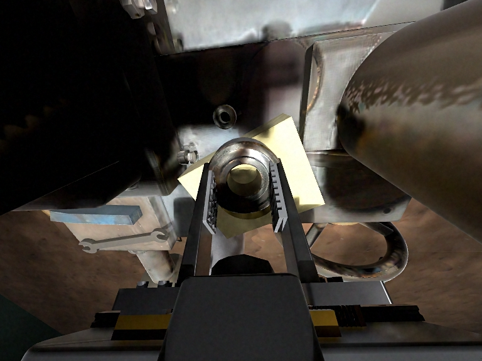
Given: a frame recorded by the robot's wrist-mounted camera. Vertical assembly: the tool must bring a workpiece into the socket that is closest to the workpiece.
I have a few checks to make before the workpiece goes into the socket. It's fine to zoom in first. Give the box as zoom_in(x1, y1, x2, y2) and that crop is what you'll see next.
zoom_in(140, 90, 370, 320)
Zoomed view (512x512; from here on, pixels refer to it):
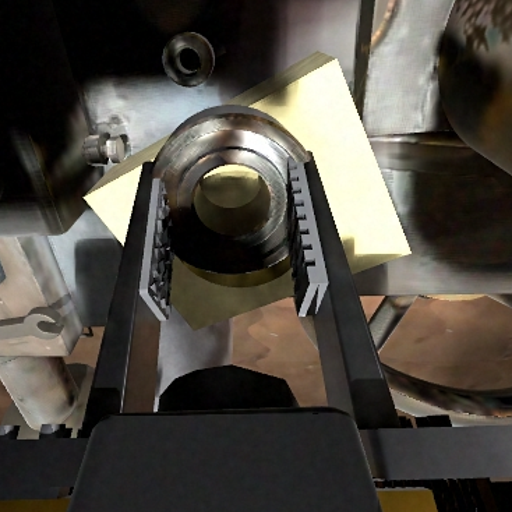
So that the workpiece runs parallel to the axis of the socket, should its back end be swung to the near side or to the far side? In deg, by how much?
far side, 6.1°
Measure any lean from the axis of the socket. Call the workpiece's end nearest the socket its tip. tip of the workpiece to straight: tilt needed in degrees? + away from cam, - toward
-6.1°
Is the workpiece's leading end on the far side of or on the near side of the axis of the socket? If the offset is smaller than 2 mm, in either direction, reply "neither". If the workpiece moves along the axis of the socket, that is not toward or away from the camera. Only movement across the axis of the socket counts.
near side
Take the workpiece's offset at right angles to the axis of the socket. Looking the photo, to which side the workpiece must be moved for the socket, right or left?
Right
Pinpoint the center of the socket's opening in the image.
(237, 234)
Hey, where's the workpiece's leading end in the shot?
(230, 178)
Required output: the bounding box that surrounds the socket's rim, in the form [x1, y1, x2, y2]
[168, 170, 307, 287]
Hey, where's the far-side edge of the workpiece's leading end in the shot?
(227, 242)
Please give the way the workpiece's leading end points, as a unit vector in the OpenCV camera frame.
[-0.01, -0.37, 0.93]
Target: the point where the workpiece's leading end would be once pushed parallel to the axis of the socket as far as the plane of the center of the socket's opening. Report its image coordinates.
(231, 175)
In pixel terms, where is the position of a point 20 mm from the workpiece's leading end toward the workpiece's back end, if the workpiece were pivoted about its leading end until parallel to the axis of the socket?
(227, 206)
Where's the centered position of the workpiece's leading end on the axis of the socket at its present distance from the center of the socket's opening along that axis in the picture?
(237, 239)
